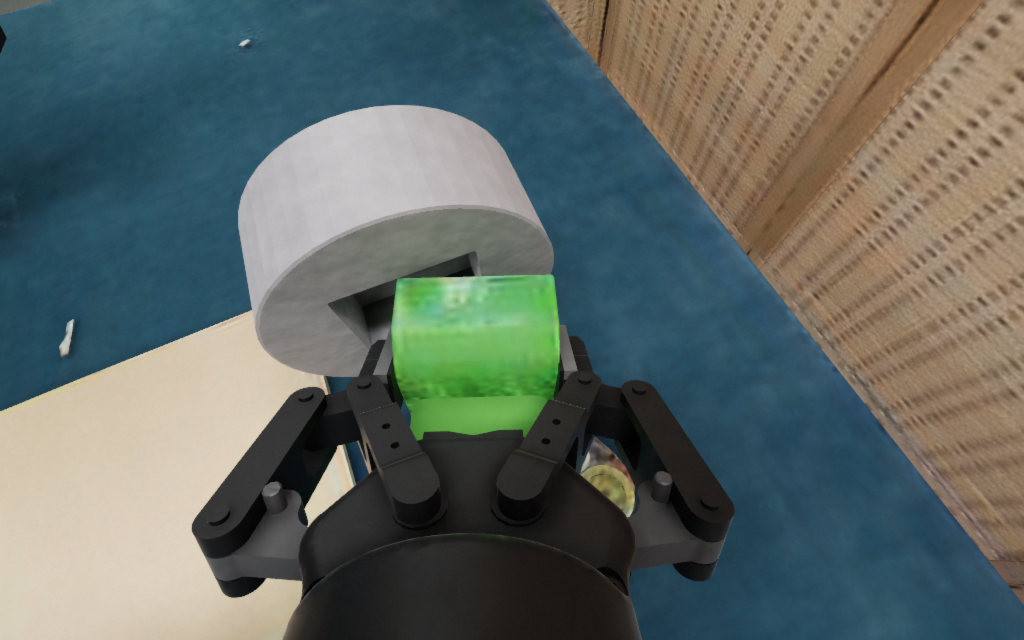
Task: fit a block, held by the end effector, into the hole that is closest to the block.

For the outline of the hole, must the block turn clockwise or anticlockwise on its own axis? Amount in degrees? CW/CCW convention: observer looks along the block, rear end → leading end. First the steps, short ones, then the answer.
Across its leading end, its midline runs from (409, 319) to (548, 315)
Matched to the hole, that would run from (410, 322) to (548, 311)
So it's rolled about 6° clockwise
So: 6° anticlockwise

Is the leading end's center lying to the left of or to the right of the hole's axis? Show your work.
Leading end at (479, 317), hole at (419, 309)
Gap along the axis ≈ 15.6 mm
Pushed straight in, it lands at (467, 289)
Its miss has a component of 52.1 px to the right
Scale that way ≈ 2.17 px/mm
Offset = 52.1 / 2.17 = 24.0 mm
So: right

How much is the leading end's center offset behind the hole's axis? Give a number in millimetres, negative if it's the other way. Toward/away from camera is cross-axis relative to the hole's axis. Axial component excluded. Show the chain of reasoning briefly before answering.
Leading end at (479, 317), hole at (419, 309)
Gap along the axis ≈ 15.6 mm
Pushed straight in, it lands at (467, 289)
Its miss has a component of 3.1 px toward the viewer
Scale that way ≈ 1.05 px/mm
Offset = 3.1 / 1.05 = 3.0 mm
So: -3.0

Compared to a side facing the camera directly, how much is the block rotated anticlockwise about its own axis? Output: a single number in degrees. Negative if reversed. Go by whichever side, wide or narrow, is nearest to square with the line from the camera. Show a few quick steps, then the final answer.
Across its leading end, its midline runs from (409, 319) to (548, 315)
Square to the camera, that would run from (408, 317) to (548, 317)
So it's rolled about 3° anticlockwise
So: 3

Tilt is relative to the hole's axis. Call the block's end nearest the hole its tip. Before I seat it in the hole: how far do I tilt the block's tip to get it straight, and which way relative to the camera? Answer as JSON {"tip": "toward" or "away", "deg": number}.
{"tip": "toward", "deg": 9}

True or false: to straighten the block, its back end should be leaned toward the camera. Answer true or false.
false

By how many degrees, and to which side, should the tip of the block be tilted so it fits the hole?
18° to the left

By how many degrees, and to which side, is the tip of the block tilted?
18° to the right

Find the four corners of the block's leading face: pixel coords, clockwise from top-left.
(396, 277), (554, 273), (543, 348), (419, 352)

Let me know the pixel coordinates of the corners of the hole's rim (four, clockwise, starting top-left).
(326, 303), (475, 250), (490, 313), (375, 356)

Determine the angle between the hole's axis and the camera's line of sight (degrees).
61

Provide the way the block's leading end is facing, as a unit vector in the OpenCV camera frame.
[-0.04, -0.84, 0.55]

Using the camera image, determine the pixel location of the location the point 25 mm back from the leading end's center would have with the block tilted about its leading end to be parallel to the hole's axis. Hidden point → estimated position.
(498, 366)

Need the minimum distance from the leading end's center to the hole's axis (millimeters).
24.2

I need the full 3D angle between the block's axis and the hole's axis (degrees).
20
